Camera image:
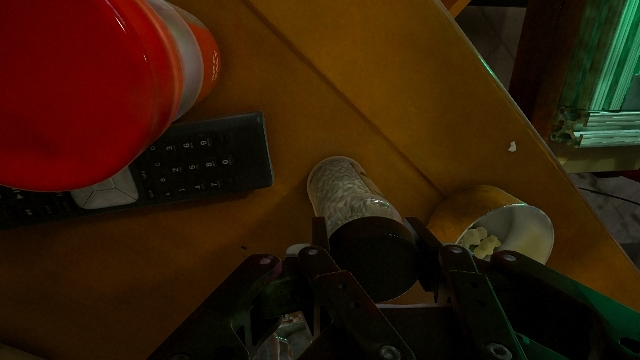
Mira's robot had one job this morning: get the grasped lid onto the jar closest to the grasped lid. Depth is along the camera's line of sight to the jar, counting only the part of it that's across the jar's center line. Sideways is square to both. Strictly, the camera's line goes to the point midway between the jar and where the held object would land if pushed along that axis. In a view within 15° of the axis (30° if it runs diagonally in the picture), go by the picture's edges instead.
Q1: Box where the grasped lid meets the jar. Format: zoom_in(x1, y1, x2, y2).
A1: zoom_in(260, 140, 430, 310)
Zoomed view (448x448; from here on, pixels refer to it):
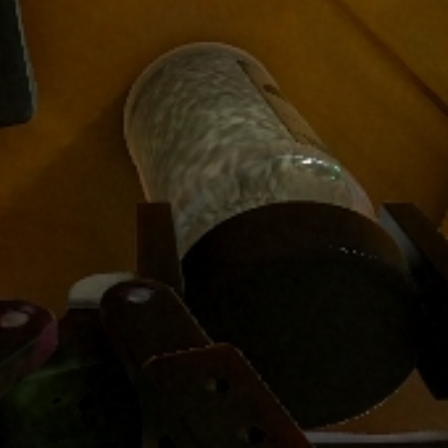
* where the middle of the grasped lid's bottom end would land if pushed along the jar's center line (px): (269, 260)

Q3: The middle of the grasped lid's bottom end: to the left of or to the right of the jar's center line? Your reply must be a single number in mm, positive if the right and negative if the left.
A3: -1.4

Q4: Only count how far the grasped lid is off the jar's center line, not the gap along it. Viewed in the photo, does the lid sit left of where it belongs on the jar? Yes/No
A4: Yes

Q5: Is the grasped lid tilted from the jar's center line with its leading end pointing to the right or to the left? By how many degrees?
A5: right, 10.1°
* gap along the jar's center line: 12.4 mm
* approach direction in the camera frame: [-0.16, -0.38, 0.91]
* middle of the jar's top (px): (275, 257)
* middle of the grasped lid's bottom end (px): (288, 296)

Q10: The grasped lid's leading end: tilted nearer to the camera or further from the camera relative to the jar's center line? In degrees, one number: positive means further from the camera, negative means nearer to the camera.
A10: -3.1

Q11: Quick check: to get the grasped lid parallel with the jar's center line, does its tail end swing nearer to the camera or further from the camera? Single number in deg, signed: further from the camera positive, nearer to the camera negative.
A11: -3.1
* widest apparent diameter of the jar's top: 217 px
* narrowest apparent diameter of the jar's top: 177 px
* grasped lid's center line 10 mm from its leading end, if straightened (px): (305, 330)
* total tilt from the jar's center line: 10.5°
